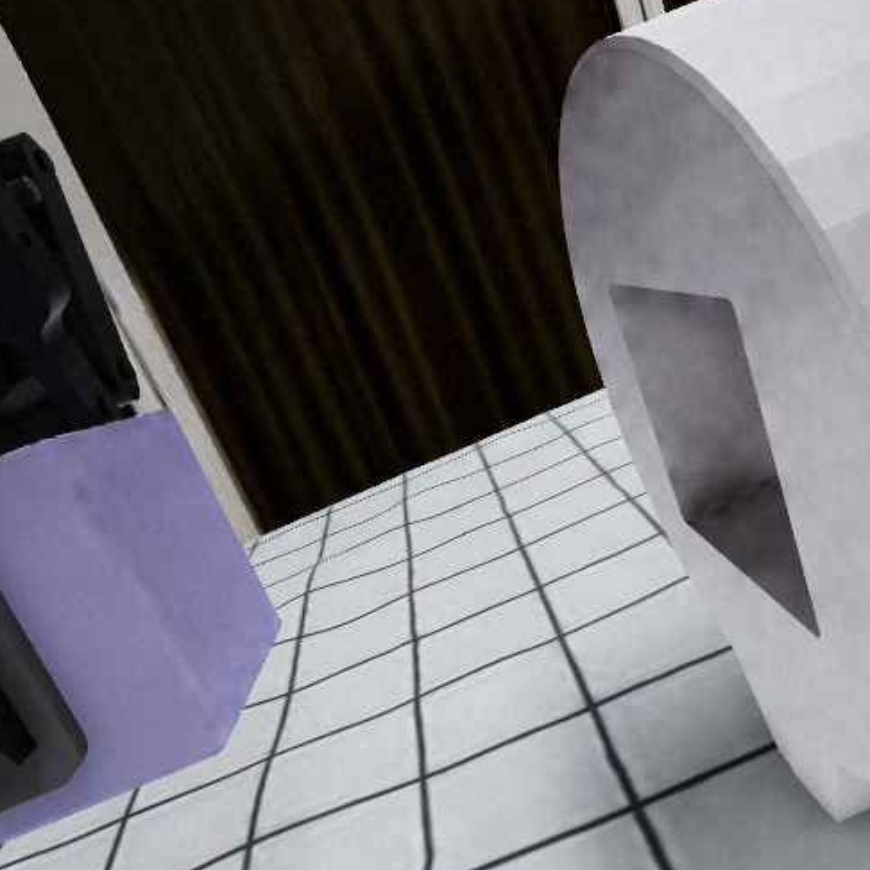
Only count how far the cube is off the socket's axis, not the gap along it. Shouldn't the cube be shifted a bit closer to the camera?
Yes

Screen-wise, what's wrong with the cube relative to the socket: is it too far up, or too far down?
It's too far up on the screen.
